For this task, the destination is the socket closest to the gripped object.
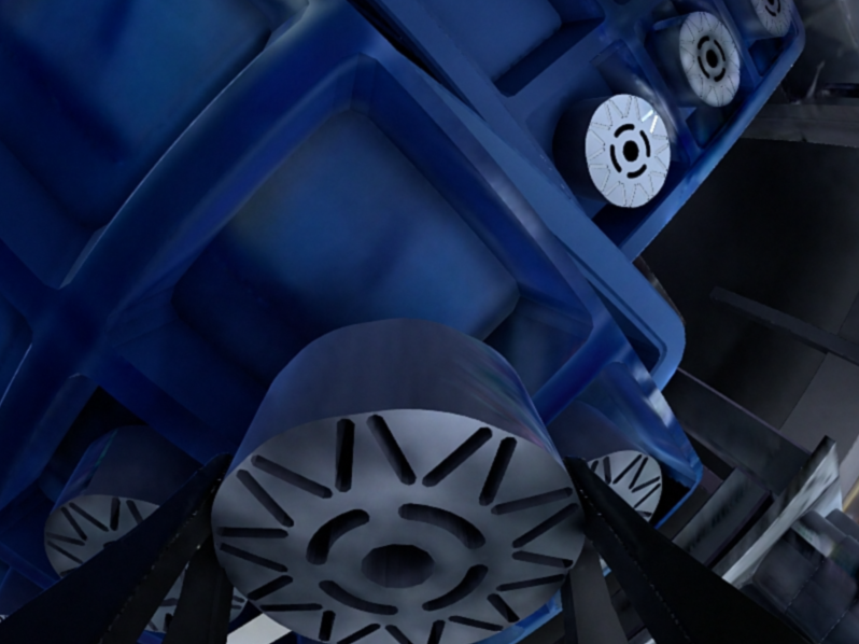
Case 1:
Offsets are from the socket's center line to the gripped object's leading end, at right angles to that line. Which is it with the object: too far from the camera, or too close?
Too far from the camera, 29.5 mm.
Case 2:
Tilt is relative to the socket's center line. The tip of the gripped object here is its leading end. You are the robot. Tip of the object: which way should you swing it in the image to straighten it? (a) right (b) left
b
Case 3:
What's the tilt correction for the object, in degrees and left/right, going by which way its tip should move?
12° left
